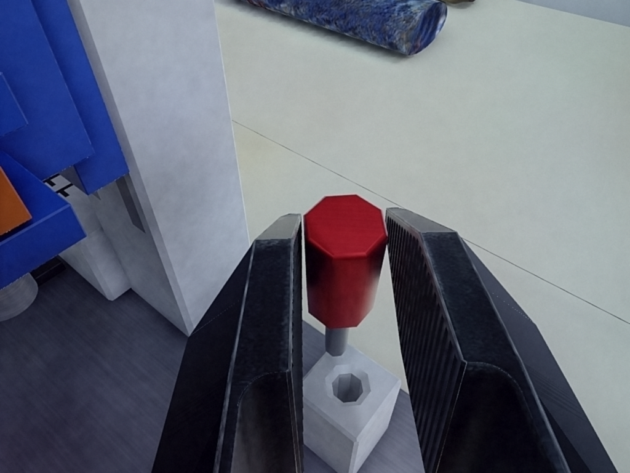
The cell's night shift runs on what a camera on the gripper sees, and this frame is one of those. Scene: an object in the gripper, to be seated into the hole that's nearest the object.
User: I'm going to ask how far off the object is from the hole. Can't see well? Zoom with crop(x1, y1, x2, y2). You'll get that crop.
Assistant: crop(290, 270, 460, 440)
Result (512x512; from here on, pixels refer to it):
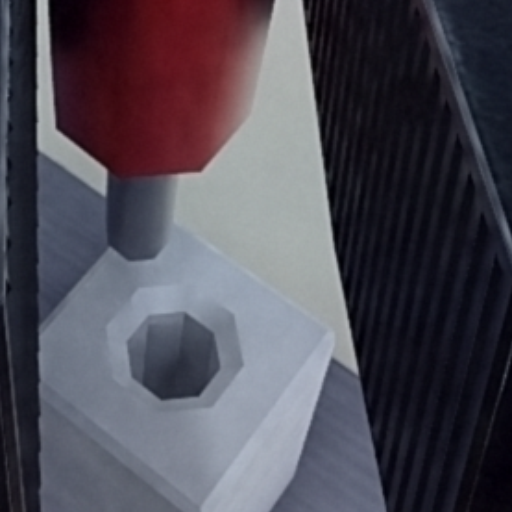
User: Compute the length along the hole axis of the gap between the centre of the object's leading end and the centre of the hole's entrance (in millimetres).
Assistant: 7.8 mm
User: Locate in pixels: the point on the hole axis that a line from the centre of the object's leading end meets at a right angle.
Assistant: (178, 308)
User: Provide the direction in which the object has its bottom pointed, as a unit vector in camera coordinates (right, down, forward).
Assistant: [0.01, 0.58, 0.81]
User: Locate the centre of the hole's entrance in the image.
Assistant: (174, 345)
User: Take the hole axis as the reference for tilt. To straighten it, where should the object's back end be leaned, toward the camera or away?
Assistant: It should be leaned away from the camera.
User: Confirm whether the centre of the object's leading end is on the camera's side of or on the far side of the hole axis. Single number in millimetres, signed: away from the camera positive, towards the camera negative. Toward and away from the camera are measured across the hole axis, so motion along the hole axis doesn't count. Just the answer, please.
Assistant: 5.6
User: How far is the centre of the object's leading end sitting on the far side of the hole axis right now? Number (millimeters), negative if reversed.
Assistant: 5.6
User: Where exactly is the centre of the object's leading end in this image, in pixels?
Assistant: (136, 249)
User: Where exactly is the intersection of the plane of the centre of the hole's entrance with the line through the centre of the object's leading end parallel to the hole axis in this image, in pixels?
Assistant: (133, 288)
